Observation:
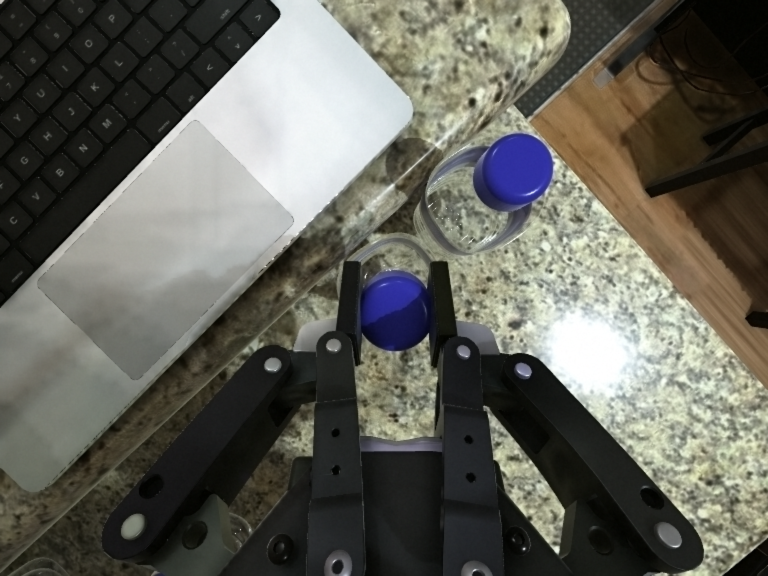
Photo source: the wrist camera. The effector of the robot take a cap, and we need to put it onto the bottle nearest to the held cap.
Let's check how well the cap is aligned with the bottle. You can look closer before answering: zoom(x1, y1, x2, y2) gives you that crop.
zoom(340, 230, 470, 360)
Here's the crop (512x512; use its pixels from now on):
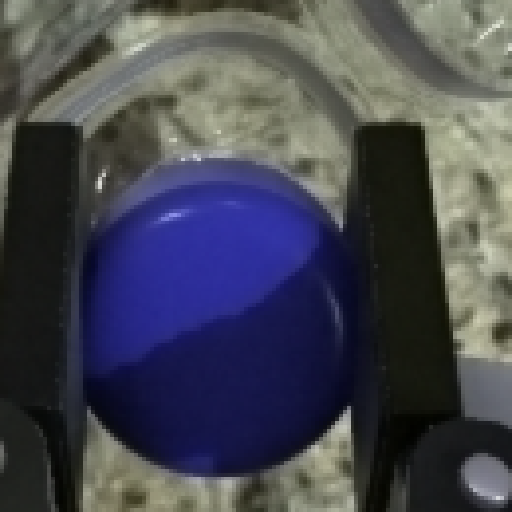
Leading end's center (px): [216, 296]
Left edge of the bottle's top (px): [106, 257]
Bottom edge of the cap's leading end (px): [216, 430]
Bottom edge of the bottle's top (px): [218, 368]
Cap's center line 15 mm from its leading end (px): [217, 329]
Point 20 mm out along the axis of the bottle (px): [221, 269]
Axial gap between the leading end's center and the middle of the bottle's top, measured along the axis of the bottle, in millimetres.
Can't tell exactly when looking along the axis: about 0 to 9 mm. A side view would help.
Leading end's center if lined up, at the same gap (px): [219, 259]
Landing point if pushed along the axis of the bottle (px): [215, 292]
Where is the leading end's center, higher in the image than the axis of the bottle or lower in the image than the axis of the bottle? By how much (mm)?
Lower, 4.1 mm
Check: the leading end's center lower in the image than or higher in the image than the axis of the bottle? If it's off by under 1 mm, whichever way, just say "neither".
Lower
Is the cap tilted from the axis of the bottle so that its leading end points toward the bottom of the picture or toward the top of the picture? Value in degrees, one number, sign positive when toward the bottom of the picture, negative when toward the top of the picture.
-8
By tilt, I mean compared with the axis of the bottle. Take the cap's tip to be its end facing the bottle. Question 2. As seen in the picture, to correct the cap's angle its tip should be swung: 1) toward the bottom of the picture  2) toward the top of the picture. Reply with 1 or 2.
1
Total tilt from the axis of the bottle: 8 deg
